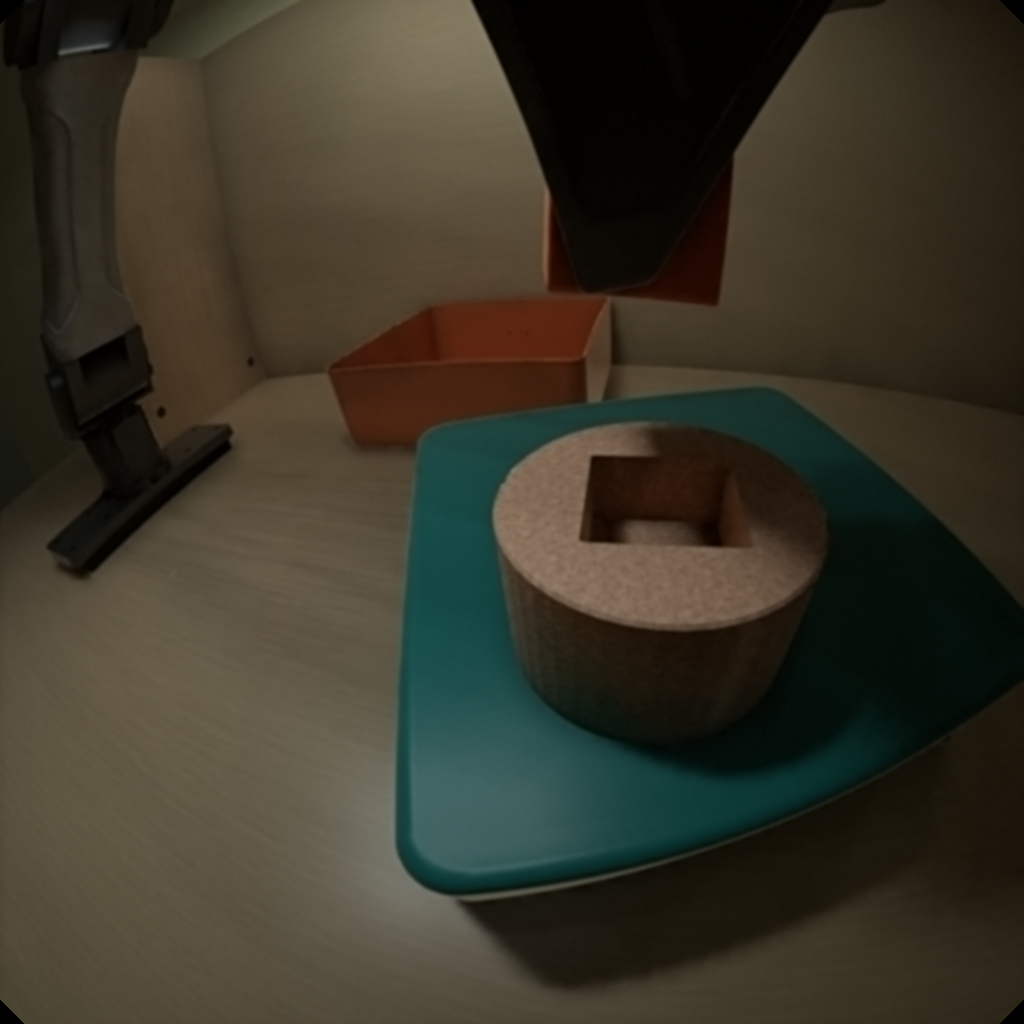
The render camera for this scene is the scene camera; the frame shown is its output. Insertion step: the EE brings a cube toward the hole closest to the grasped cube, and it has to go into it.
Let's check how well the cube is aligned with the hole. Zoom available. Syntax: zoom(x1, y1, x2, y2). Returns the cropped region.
zoom(400, 200, 810, 610)
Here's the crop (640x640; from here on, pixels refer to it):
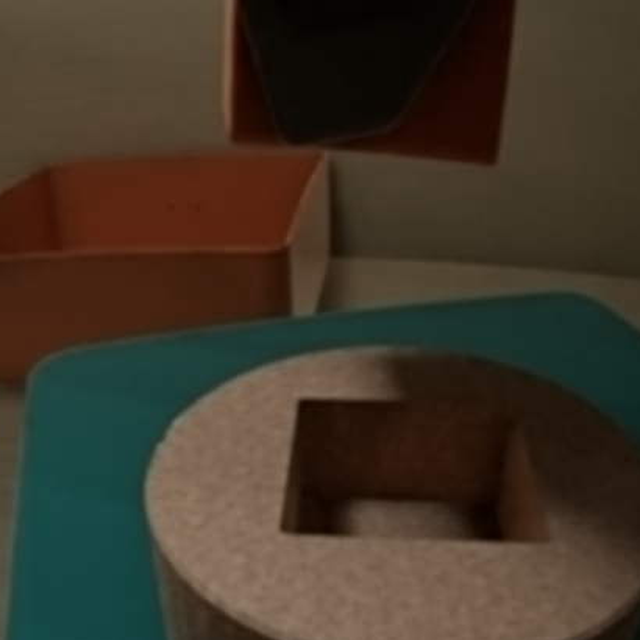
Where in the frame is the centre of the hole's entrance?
(411, 461)
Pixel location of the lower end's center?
(345, 133)
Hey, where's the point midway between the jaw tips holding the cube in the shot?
(344, 116)
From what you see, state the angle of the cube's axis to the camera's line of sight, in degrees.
81°
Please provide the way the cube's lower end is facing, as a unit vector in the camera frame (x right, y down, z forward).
[-0.01, 0.81, 0.59]
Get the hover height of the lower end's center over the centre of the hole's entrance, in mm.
36.5 mm
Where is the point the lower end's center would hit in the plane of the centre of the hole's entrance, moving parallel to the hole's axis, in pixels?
(349, 387)
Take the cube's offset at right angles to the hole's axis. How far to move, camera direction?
18.0 mm toward the camera.
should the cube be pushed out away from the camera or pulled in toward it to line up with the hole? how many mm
pulled in toward the camera, 18.0 mm
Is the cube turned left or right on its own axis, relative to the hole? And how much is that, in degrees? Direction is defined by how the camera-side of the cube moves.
right, 9°
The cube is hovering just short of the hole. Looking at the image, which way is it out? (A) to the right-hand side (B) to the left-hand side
B
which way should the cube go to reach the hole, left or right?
right
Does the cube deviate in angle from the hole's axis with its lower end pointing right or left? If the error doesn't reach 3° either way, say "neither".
left
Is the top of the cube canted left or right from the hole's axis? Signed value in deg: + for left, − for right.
-6
